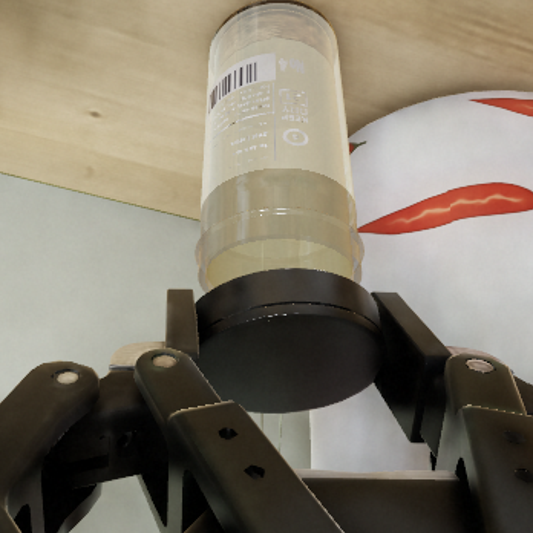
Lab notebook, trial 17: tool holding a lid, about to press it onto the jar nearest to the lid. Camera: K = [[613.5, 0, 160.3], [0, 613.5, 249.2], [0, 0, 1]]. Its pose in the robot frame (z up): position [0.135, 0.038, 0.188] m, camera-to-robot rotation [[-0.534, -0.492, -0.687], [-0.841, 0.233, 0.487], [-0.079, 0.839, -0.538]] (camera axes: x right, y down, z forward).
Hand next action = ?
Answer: Swing the lid's tail end 5° left and 7° away from the camera, pivoting on its leading end. Shift the lid 3 mm away from the camera. Then guide it straight on.
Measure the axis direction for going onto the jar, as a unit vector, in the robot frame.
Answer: [0.00, 0.00, -1.00]
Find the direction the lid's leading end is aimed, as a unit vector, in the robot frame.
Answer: [-0.08, 0.13, -0.99]
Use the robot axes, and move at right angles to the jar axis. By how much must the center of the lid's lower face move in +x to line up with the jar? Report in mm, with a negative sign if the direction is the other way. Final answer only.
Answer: -3
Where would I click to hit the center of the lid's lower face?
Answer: (278, 327)
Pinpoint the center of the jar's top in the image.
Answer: (278, 279)
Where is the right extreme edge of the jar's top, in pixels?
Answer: (362, 278)
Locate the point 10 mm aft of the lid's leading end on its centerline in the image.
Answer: (283, 360)
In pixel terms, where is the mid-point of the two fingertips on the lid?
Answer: (275, 320)
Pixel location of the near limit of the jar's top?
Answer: (276, 234)
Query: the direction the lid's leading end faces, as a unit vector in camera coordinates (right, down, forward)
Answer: [0.01, -0.76, 0.65]
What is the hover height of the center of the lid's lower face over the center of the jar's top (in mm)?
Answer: 16 mm
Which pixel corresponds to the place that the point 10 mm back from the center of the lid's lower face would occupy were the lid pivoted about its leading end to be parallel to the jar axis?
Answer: (279, 362)
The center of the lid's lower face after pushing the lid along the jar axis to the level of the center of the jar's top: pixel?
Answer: (277, 273)
